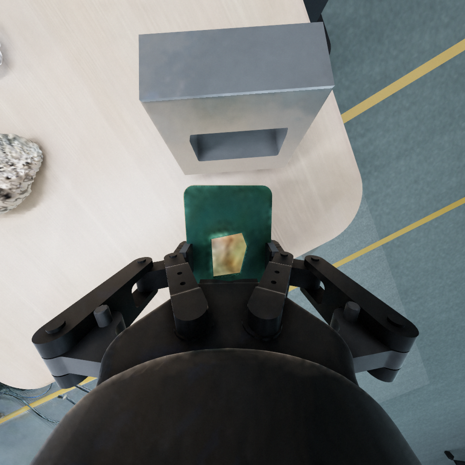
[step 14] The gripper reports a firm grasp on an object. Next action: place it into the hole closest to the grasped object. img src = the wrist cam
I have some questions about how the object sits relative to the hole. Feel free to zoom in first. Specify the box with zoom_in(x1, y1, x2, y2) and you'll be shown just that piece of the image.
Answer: zoom_in(80, 80, 300, 300)
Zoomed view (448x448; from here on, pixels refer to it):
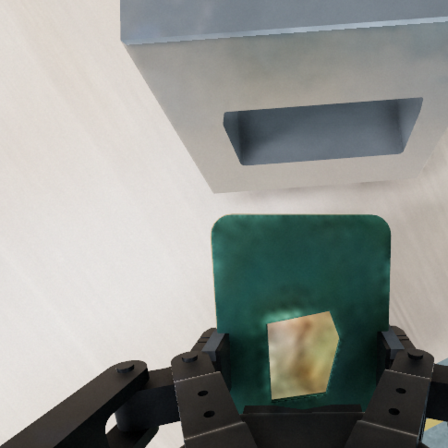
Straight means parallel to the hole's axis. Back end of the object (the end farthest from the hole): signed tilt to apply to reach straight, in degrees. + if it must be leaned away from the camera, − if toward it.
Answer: -16°
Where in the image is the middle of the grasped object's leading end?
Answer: (300, 215)
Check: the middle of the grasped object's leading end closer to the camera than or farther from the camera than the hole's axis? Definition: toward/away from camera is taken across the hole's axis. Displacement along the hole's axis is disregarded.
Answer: farther
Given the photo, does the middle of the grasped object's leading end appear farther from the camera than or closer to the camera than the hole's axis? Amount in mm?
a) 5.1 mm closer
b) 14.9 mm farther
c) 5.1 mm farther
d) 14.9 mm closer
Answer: c
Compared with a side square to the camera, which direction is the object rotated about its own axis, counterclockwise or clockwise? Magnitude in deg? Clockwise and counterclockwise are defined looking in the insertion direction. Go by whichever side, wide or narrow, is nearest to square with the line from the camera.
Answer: counterclockwise, 1°
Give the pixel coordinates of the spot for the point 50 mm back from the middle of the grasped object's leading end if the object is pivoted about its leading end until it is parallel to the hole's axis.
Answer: (310, 334)
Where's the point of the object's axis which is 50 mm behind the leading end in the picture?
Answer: (302, 332)
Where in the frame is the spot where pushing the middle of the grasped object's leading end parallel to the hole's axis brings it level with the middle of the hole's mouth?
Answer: (294, 146)
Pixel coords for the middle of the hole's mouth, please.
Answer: (322, 135)
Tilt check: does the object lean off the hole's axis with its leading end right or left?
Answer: right
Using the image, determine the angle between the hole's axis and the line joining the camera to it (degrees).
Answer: 55°
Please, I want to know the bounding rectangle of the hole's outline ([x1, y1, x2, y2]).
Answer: [218, 96, 427, 166]
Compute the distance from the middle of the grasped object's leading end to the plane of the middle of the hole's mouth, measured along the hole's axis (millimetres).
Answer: 31.6 mm
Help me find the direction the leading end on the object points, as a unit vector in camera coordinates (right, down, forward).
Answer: [-0.01, -0.99, -0.15]
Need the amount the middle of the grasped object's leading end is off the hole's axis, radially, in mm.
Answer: 12.9 mm
